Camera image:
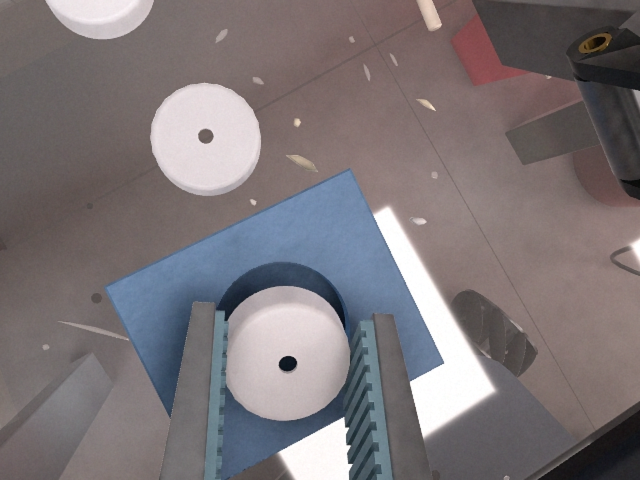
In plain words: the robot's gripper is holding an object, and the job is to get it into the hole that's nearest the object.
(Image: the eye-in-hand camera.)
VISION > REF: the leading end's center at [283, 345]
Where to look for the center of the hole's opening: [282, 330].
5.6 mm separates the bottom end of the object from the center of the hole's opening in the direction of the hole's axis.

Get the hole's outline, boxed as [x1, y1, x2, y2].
[212, 261, 350, 399]
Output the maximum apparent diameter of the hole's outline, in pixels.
139 px
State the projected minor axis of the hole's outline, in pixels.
135 px
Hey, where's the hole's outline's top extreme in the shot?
[282, 261]
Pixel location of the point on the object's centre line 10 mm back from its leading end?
[287, 361]
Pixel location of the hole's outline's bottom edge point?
[282, 399]
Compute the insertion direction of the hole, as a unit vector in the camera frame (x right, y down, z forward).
[-0.13, 0.02, 0.99]
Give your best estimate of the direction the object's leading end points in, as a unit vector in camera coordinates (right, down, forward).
[-0.14, -0.23, 0.96]
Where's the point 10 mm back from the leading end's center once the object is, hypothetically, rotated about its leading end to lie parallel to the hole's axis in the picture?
[286, 351]
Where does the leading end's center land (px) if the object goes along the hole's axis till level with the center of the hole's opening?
[282, 342]
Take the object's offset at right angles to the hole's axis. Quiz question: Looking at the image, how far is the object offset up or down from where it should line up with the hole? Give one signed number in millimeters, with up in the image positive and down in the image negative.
-3 mm
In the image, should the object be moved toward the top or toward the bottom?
Top
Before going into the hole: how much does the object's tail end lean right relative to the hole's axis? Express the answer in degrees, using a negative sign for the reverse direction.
1
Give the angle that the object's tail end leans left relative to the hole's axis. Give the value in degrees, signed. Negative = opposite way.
-1
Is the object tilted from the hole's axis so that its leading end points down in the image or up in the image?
Up
